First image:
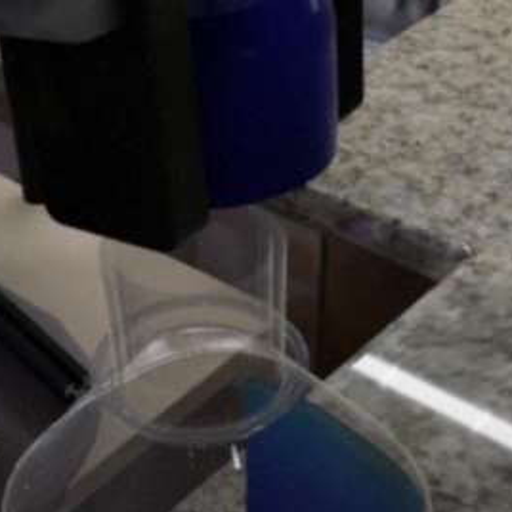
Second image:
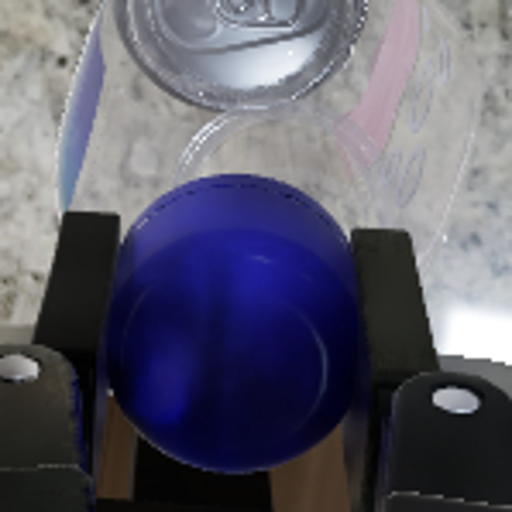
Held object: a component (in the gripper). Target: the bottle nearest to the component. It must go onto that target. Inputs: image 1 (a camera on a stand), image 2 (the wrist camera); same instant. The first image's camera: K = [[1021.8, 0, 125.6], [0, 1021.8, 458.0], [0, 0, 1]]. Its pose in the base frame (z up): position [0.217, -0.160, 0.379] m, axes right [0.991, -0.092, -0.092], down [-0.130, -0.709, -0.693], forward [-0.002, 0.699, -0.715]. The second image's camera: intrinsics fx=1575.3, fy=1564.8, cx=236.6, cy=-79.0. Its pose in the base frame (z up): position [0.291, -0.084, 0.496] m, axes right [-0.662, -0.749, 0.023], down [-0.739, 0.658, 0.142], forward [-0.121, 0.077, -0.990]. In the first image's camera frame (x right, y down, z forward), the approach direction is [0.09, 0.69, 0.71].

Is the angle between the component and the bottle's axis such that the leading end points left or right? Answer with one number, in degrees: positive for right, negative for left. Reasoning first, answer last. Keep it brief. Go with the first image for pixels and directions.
Leading end at [218, 152]
10 mm back along its center line: [213, 76]
If it were straight, that would be at [216, 78]
The difference has a component of 2.8 px left
At about 8.11 px/mm, that's 2.8 / 8.11 = 0.3 mm
Its rear end leans asin(0.3 / 10) = 2° that way, so its leading end points right
So: 2

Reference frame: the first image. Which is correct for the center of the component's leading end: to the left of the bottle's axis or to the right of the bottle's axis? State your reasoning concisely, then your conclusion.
Leading end at [218, 152], bottle at [191, 244]
Gap along the axis ≈ 10.0 mm
Pushed straight on, it lands at [220, 218]
Its miss has a component of 29.7 px right
Scale that way ≈ 7.38 px/mm
Offset = 29.7 / 7.38 = 4.0 mm
So: right

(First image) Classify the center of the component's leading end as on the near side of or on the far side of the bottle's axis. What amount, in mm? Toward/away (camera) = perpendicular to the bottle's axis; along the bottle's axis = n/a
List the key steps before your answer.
The first image: leading end at [218, 152], bottle at [191, 244]
The second image: leading end at [235, 289], bottle at [288, 260]
Let g be the gap along the axis, d the offset away from the first image's camera, and s the offset to the right in the first image
s ≈ 4.0 mm
In the first image it looks 11.5 mm out along the axis: 0.83 g + 0.56 d - 0.01 s = 11.5
In the second image it looks -7.0 mm across the axis (right is positive): -0.9 d - 0.43 s = -7.0
Solving: g = 9.9 mm, d = 5.9 mm
So: 5.9 mm to the far side

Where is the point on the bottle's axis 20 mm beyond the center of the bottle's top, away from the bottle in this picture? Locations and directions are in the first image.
[183, 103]

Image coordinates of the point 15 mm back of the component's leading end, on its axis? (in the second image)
[234, 346]

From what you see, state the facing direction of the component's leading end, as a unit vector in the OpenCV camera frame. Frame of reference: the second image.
[0.01, -0.20, 0.98]

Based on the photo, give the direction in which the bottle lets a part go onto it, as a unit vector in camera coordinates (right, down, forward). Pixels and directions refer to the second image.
[-0.02, -0.14, 0.99]

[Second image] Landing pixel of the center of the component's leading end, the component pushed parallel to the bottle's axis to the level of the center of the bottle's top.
[233, 260]
